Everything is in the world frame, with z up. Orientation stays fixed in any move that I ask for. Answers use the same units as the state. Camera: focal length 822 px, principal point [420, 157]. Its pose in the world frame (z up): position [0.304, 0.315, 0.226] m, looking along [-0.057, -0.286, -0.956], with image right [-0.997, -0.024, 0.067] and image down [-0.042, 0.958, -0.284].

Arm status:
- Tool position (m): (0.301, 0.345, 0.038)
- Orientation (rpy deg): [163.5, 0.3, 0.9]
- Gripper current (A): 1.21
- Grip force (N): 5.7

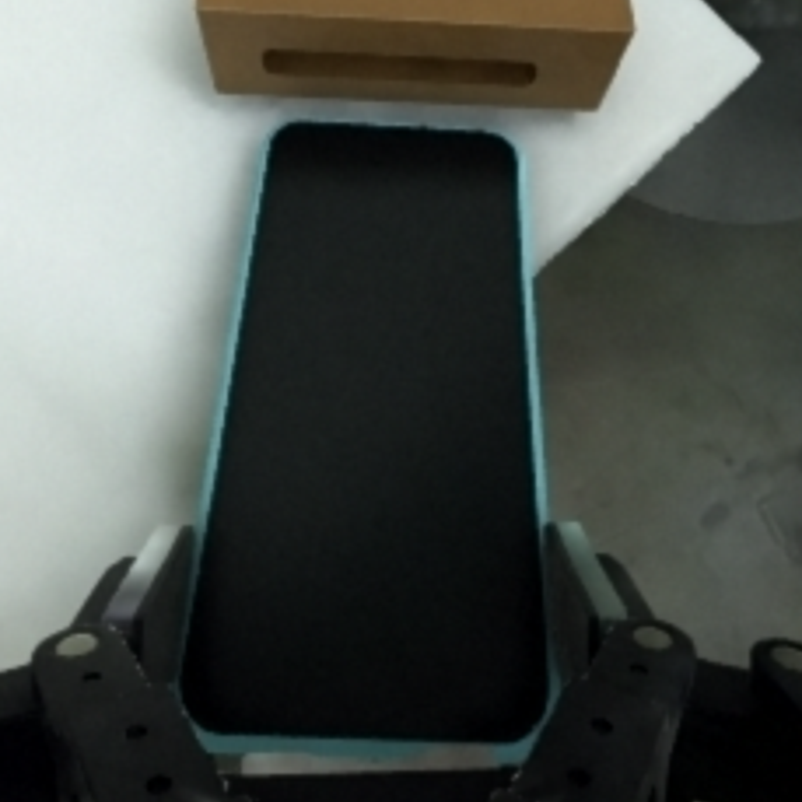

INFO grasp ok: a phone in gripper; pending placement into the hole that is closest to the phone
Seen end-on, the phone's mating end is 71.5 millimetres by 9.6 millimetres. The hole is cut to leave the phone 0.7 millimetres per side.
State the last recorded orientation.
[163.5, 0.3, 0.9]
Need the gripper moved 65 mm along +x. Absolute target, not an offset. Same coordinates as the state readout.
(0.366, 0.345, 0.038)
